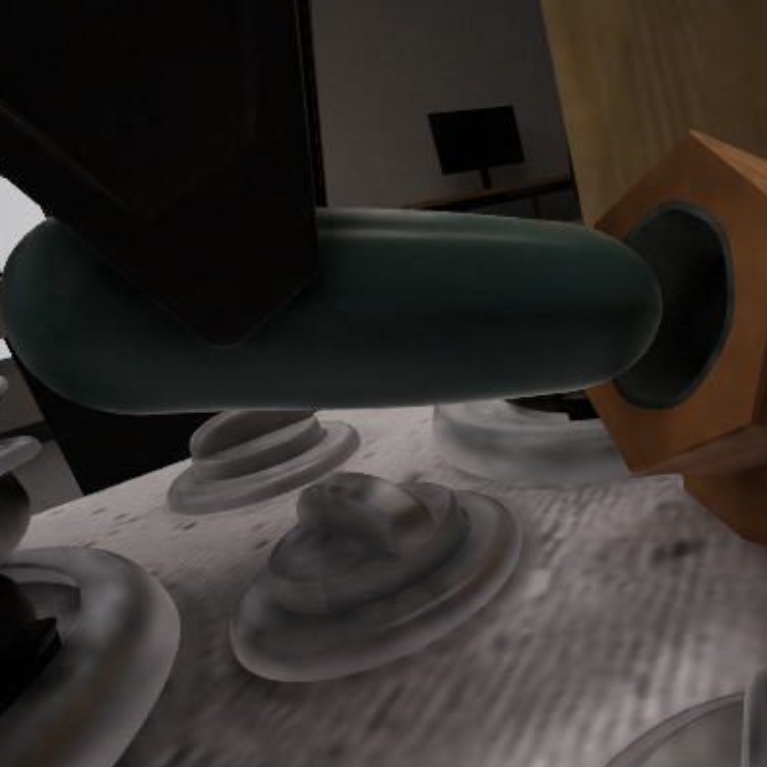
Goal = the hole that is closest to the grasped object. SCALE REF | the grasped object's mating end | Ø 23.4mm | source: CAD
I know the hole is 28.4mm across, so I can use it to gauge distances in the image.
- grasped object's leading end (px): (653, 306)
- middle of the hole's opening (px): (658, 306)
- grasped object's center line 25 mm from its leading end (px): (486, 307)
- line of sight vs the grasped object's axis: 60°
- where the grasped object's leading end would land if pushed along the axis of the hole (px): (658, 307)
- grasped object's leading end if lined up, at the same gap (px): (653, 305)
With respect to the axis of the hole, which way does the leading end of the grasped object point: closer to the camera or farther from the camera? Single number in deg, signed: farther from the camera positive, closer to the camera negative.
-7
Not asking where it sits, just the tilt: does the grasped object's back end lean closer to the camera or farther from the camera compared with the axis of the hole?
farther
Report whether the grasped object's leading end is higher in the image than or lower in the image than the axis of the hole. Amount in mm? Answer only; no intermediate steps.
0.2 mm lower
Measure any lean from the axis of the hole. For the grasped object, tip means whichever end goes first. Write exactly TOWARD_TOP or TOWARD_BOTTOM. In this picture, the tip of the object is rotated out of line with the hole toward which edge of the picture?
TOWARD_TOP
